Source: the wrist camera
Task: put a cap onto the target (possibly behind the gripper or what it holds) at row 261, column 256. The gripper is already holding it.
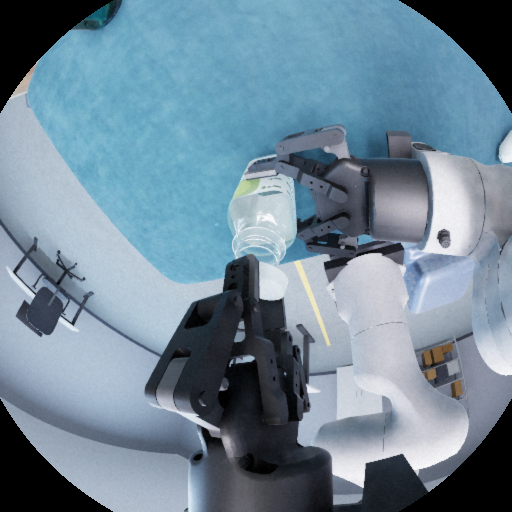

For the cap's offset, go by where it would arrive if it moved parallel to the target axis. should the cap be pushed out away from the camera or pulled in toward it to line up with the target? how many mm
pulled in toward the camera, 9.5 mm

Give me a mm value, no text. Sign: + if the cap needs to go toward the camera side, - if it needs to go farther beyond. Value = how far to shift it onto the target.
9.5

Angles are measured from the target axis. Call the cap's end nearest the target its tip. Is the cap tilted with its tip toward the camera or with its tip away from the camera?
It's tilted 10.4° with its tip toward the camera.

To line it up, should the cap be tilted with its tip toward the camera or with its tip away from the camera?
Tilt it 10.4° with its tip away from the camera.

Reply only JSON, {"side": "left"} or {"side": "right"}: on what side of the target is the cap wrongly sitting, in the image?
{"side": "right"}

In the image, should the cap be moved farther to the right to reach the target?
No

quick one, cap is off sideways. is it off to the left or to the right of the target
to the right

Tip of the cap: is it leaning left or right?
Right.
